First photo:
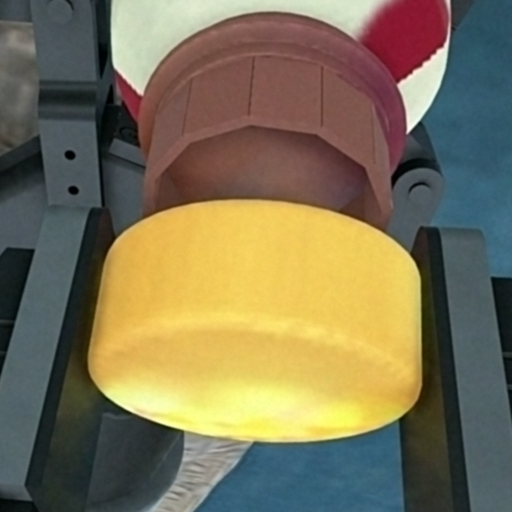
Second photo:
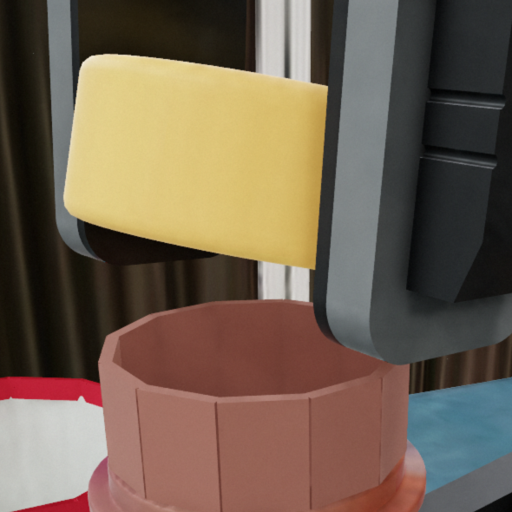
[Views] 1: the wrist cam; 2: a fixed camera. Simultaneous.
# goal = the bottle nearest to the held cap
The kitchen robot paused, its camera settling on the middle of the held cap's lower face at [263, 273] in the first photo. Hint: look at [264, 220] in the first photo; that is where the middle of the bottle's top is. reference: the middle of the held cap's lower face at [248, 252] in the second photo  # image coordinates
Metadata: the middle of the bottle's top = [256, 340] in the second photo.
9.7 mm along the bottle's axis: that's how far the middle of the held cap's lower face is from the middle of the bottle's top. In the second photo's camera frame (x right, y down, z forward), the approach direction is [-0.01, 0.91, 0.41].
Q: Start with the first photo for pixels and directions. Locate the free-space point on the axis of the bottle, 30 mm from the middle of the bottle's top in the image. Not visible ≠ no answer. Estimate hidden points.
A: [247, 413]
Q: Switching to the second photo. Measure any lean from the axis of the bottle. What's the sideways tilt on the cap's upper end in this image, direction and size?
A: Right, 11°
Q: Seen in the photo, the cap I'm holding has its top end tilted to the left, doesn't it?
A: No
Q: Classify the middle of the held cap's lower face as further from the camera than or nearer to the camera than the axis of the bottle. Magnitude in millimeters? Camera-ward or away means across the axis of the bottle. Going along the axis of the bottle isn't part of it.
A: 0.2 mm further
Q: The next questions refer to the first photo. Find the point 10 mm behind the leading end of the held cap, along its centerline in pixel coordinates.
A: [258, 347]
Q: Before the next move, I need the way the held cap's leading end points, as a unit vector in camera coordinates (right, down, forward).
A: [0.08, -0.91, 0.42]
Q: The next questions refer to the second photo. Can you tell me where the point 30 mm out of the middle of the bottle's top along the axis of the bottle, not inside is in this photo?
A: [249, 41]
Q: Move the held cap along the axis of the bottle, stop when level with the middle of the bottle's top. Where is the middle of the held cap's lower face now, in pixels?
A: [250, 340]
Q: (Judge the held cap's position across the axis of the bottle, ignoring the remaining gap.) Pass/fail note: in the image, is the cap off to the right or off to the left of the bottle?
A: Off to the left
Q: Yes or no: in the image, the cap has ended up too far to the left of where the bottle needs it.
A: Yes
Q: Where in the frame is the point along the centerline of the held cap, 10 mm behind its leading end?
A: [264, 153]
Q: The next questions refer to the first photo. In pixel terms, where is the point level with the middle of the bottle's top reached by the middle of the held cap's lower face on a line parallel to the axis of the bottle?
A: [268, 218]
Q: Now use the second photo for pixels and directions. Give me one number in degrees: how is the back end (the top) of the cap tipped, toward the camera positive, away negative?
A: -9°
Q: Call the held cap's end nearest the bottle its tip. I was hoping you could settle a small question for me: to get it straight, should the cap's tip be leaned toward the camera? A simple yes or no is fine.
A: No
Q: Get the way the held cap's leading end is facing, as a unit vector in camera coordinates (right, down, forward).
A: [-0.18, 0.95, 0.24]
